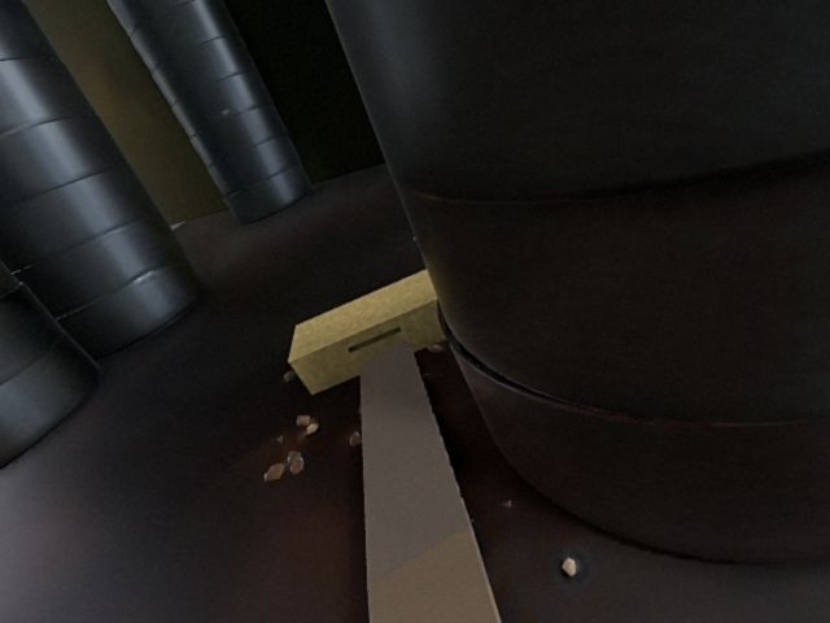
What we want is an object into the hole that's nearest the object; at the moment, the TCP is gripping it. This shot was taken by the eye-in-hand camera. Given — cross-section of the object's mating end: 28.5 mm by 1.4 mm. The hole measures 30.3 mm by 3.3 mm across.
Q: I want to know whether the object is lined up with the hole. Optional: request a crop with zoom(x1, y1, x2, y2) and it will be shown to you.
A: zoom(220, 190, 580, 550)
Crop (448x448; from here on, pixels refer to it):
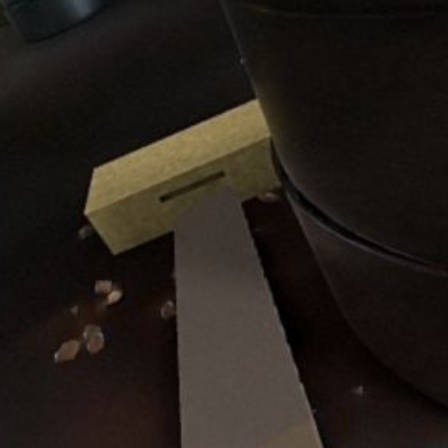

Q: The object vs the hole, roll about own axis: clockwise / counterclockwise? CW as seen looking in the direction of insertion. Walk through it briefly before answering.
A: Across its leading end, its midline runs from [180, 214] to [227, 185]
Matched to the hole, that would run from [178, 211] to [228, 188]
So it's rolled about 8° counterclockwise
Answer: Counterclockwise

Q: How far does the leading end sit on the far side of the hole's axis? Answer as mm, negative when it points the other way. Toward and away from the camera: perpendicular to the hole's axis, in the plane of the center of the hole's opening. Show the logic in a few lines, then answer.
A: Leading end at [203, 200], hole at [192, 186]
Gap along the axis ≈ 17.2 mm
Pushed straight in, it lands at [200, 178]
Its miss has a component of 7.6 px towards the camera
Scale that way ≈ 1.98 px/mm
Offset = 7.6 / 1.98 = 3.8 mm
Answer: -3.8

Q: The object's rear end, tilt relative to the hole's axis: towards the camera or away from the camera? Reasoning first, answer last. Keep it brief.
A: Leading end at [203, 200]
50 mm back along its center line: [215, 271]
If it were straight, that would be at [214, 287]
The difference has a component of 15.1 px towards the camera
At about 2.42 px/mm, that's 15.1 / 2.42 = 6.2 mm
Its rear end leans asin(6.2 / 50) = 7° that way, so its leading end points away from the camera
Answer: Towards

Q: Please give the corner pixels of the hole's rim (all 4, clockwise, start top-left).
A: [158, 197], [222, 170], [225, 176], [161, 203]

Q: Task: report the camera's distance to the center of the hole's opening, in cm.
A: 22.8 cm

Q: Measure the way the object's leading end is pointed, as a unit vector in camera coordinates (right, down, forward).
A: [-0.15, -0.36, 0.92]
